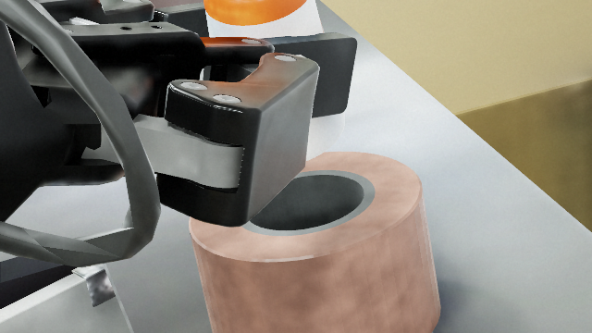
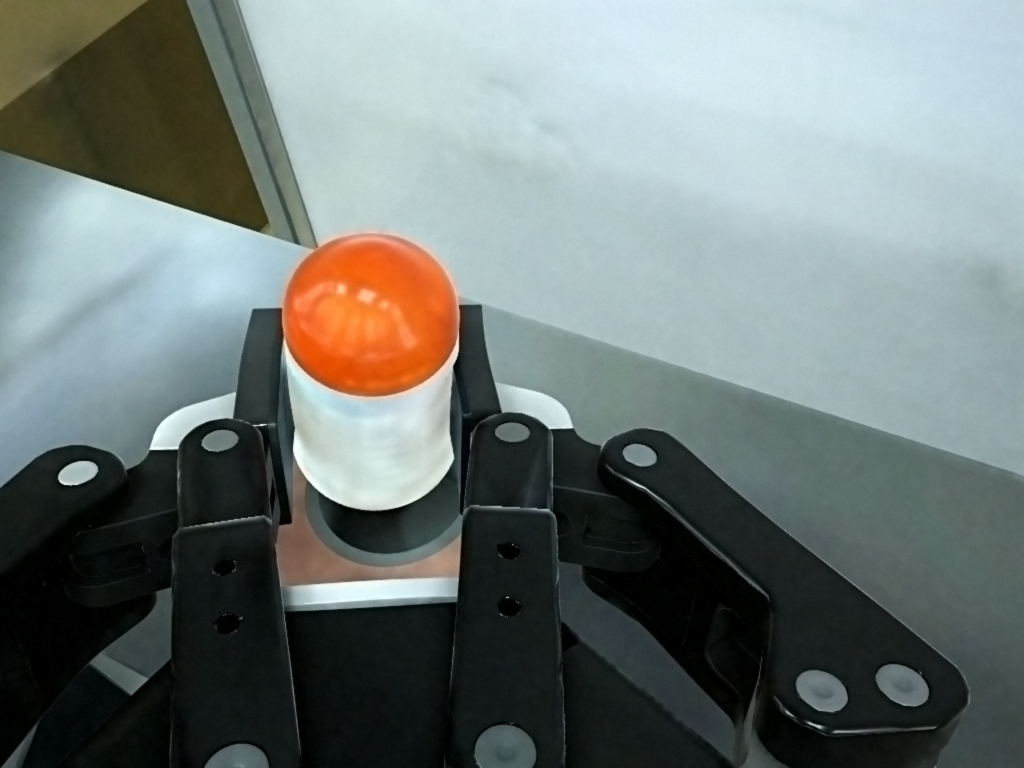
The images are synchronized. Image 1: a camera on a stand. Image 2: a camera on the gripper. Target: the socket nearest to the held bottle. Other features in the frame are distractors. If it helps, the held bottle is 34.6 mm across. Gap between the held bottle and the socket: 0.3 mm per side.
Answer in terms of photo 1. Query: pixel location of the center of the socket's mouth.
(304, 201)
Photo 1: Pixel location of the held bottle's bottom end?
(286, 132)
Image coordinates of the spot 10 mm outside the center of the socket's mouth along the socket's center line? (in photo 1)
(298, 171)
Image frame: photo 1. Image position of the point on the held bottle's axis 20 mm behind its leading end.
(274, 75)
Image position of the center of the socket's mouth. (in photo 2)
(393, 484)
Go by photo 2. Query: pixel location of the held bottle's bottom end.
(376, 436)
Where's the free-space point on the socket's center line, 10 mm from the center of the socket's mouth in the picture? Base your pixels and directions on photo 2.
(386, 461)
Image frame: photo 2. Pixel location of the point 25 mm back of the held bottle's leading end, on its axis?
(374, 379)
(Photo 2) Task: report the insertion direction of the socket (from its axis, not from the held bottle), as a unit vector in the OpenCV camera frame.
[0.05, 0.60, 0.80]
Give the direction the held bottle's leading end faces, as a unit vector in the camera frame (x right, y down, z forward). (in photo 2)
[-0.11, 0.48, 0.87]
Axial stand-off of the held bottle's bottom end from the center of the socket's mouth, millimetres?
23 mm
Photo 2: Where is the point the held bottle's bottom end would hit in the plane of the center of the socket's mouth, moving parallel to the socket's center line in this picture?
(393, 491)
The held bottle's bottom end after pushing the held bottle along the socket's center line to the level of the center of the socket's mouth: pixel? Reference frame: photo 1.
(300, 204)
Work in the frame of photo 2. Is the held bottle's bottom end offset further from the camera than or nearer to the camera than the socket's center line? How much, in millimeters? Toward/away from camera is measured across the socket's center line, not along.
2 mm nearer
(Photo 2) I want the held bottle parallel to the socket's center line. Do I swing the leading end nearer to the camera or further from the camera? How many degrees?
11.1° nearer
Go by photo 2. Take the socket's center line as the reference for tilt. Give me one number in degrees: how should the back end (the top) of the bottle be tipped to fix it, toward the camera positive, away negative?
-11.1°
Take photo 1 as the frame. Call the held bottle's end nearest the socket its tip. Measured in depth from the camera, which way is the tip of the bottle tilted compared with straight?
Away from the camera
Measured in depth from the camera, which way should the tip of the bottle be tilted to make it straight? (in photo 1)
Toward the camera
